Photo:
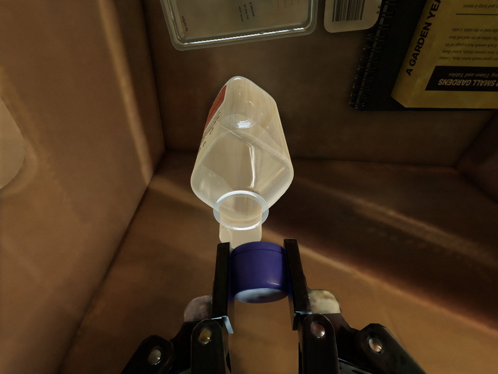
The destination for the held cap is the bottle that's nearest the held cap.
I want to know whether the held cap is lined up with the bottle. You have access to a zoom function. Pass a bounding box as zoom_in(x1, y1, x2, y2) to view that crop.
zoom_in(200, 200, 320, 320)
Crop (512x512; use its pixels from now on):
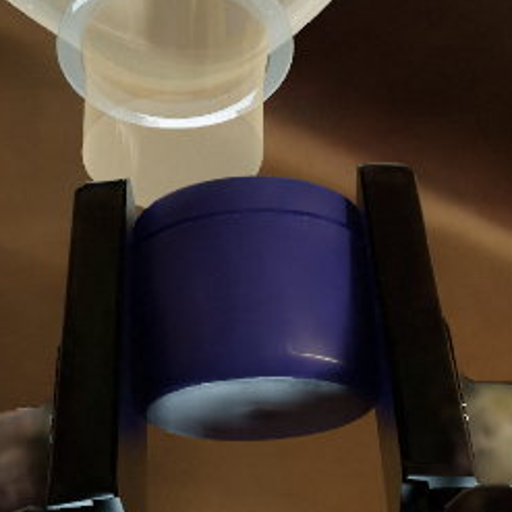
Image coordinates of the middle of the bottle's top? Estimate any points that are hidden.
(173, 156)
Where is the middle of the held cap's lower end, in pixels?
(247, 226)
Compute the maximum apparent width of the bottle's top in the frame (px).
180 px
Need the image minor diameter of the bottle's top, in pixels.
113 px
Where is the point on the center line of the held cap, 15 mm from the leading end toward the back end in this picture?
(254, 349)
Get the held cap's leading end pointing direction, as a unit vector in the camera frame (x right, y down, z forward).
[-0.03, -0.77, 0.64]
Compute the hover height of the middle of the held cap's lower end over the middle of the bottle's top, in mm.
6 mm
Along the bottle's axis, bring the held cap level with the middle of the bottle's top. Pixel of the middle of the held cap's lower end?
(245, 184)
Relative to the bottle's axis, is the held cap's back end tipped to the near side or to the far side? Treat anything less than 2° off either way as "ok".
Far side
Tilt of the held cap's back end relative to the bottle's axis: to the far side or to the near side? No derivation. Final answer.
Far side
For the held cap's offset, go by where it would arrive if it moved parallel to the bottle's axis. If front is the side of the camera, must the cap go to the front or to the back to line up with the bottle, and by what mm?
To the front, 6 mm.
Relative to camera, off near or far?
Far
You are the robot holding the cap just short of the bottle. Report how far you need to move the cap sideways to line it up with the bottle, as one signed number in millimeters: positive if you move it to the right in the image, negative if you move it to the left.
-9 mm
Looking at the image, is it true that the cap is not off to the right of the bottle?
No
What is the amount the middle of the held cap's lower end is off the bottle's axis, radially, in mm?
11 mm
